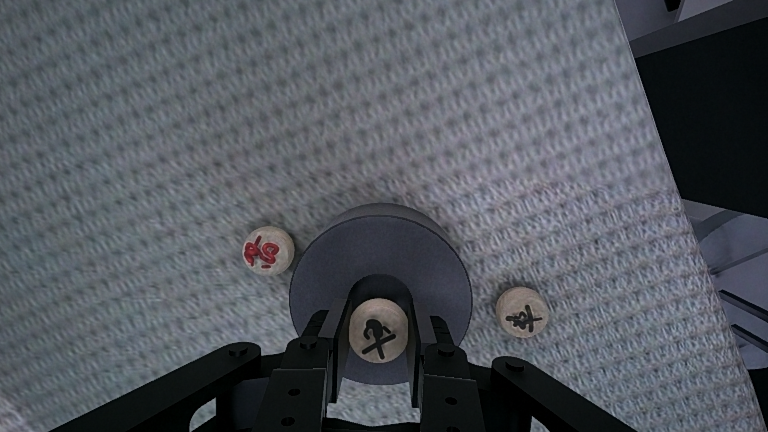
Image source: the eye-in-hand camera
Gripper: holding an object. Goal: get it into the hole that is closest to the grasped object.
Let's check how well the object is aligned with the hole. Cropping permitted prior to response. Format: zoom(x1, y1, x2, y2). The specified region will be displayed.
zoom(300, 220, 460, 380)
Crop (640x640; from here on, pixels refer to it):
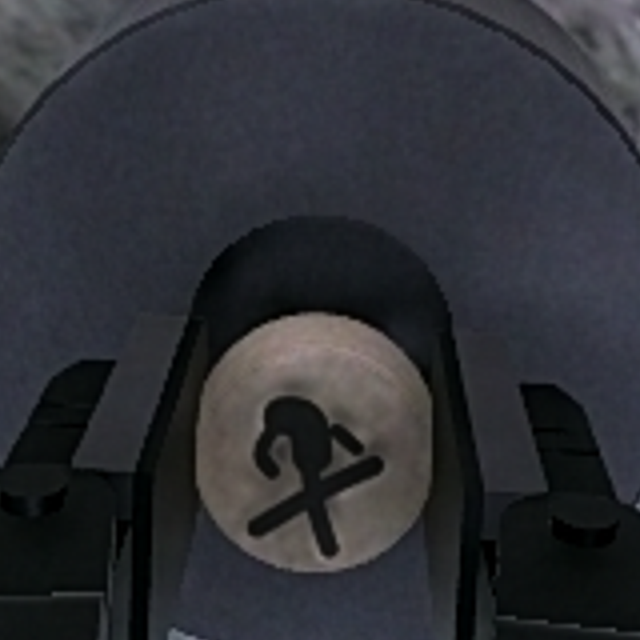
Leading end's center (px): [316, 417]
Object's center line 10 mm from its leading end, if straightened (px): [311, 468]
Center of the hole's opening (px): [319, 340]

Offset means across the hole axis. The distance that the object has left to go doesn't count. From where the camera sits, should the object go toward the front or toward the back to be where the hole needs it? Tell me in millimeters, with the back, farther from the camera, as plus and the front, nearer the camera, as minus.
-3.2 mm
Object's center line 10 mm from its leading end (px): [313, 461]
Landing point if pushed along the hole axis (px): [321, 366]

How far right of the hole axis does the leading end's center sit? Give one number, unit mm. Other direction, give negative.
0.5
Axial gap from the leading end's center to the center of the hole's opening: 11.5 mm
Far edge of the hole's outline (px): [308, 460]

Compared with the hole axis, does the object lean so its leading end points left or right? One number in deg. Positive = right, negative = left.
-1

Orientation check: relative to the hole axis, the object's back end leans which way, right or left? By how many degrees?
Right, 1 degree

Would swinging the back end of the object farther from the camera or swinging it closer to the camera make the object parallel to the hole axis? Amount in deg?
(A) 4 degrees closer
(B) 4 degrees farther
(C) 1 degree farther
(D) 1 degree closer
B
